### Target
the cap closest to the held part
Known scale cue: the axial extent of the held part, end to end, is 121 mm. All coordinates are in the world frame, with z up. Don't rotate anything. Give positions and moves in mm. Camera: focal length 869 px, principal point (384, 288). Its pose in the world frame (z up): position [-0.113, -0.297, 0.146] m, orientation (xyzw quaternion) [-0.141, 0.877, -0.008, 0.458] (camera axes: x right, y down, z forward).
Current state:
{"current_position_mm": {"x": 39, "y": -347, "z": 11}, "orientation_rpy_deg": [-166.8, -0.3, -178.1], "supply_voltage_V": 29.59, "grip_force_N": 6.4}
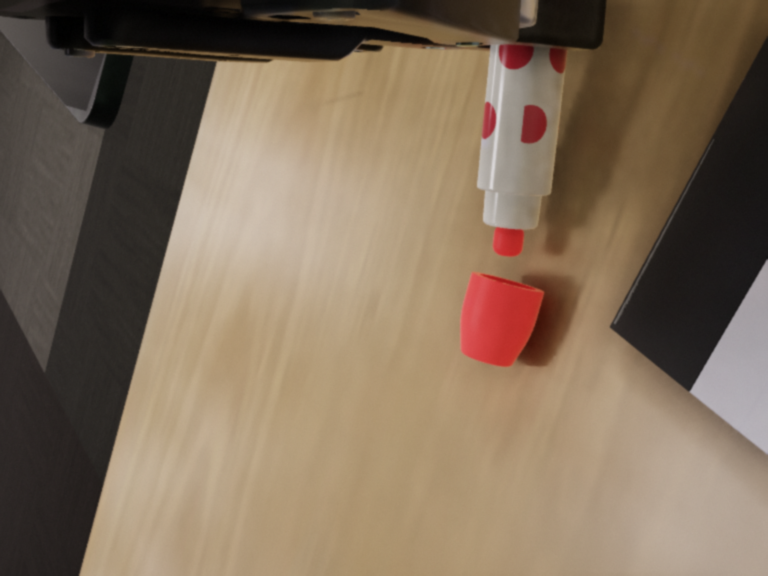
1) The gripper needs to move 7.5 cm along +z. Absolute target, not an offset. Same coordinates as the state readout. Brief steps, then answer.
Now at {"x": 39, "y": -347, "z": 11}
Move by {"x": 0, "y": 0, "z": 75}
x: 39 + 0 = 39
y: -347 + 0 = -347
z: 11 + 75 = 86
Answer: {"x": 39, "y": -347, "z": 86}
